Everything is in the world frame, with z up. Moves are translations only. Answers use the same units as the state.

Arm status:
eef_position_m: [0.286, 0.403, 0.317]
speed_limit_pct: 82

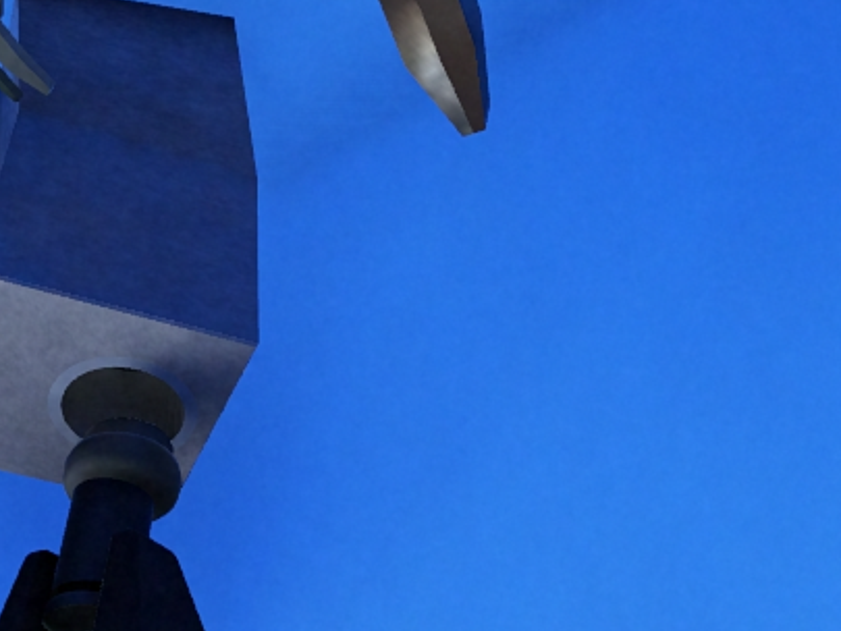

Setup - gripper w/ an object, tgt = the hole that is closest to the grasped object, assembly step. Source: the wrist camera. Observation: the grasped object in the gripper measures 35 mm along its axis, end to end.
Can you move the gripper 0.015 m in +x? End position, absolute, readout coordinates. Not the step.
[0.301, 0.403, 0.317]
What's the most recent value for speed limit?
82%
